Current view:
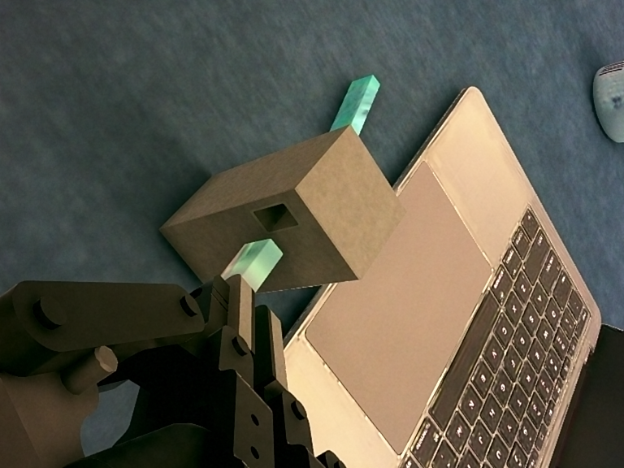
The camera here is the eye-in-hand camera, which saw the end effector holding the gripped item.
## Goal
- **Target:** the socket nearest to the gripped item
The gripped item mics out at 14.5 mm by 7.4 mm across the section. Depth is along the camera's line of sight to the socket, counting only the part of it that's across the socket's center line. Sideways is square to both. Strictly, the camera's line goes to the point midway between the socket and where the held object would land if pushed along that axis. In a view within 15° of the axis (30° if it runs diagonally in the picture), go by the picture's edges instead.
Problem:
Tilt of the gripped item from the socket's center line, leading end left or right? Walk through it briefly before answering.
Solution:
Leading end at (264, 248)
10 mm back along its center line: (248, 269)
If it were straight, that would be at (247, 268)
The difference has a component of 1.3 px right
At about 3.03 px/mm, that's 1.3 / 3.03 = 0.4 mm
Its back end leans asin(0.4 / 10) = 2° that way, so its leading end points left
=> left

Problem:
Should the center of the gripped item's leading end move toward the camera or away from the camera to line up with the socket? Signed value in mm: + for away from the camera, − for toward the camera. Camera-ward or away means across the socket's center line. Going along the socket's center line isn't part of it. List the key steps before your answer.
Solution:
Leading end at (264, 248), socket at (275, 218)
Gap along the axis ≈ 5.6 mm
Pushed straight in, it lands at (272, 238)
Its miss has a component of 16.8 px away from the camera
Scale that way ≈ 1.69 px/mm
Offset = 16.8 / 1.69 = 9.9 mm
=> -9.9

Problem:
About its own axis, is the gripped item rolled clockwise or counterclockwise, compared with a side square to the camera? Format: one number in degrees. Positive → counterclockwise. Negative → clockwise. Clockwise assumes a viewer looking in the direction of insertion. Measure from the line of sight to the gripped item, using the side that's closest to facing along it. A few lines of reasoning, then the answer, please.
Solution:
Across its leading end, its midline runs from (257, 240) to (270, 256)
Square to the camera, that would run from (255, 242) to (272, 255)
So it's rolled about 25° clockwise
=> -25

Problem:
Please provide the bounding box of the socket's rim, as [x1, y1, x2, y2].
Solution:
[252, 203, 299, 232]

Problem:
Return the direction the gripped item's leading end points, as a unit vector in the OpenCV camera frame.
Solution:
[0.48, -0.67, 0.56]

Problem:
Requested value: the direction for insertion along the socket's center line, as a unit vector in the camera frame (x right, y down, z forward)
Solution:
[0.50, -0.63, 0.59]

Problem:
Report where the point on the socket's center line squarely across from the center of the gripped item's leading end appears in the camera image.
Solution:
(266, 228)
